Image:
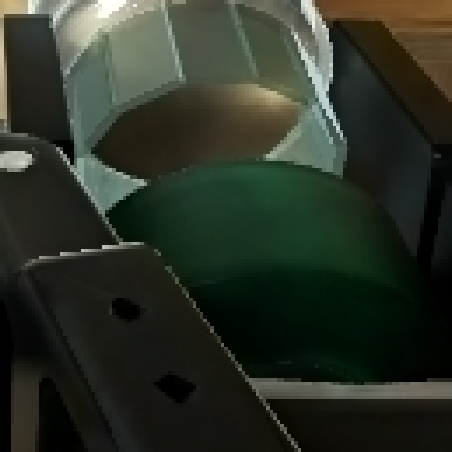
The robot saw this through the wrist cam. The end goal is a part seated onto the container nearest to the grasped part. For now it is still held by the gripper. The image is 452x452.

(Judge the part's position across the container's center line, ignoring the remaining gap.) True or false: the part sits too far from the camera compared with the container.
True

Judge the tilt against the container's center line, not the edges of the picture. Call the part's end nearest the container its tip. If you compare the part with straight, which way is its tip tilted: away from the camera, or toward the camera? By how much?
Away from the camera, 5 degrees
